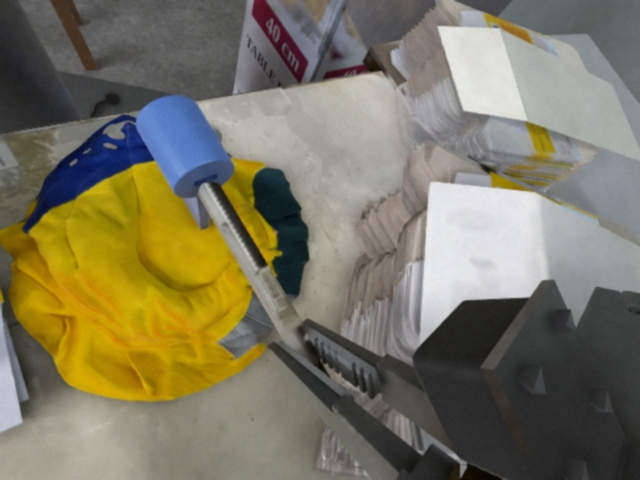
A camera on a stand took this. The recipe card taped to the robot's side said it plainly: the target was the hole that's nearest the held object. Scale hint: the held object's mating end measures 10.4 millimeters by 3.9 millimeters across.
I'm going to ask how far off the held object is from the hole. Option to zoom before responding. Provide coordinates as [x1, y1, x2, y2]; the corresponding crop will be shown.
[170, 140, 270, 240]
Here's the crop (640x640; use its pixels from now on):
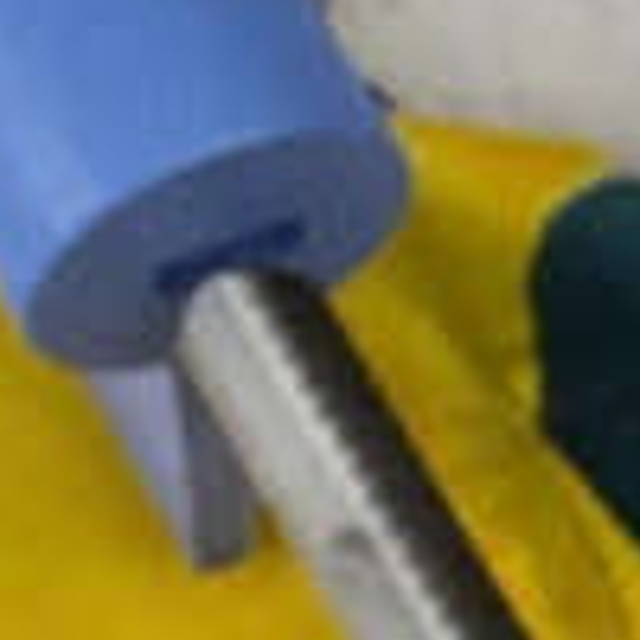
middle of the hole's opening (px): (229, 257)
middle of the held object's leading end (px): (231, 287)
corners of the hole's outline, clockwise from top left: (153, 268), (302, 215), (300, 247), (156, 299)
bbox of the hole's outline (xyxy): [153, 215, 302, 299]
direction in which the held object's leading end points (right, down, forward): [-0.53, -0.83, 0.14]
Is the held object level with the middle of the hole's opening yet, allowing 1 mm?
yes
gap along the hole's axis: 1 mm
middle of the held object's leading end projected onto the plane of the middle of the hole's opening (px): (225, 278)
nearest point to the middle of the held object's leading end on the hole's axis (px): (235, 266)
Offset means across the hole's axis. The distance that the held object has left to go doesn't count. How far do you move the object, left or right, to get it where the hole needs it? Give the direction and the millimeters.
1 mm right
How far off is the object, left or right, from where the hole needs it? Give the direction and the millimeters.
1 mm left
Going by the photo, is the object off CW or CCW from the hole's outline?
It's off 8.3° CW.
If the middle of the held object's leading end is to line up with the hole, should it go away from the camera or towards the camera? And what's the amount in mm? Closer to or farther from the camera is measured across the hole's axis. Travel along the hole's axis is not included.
towards, 3 mm
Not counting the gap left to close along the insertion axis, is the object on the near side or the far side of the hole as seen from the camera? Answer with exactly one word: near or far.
far
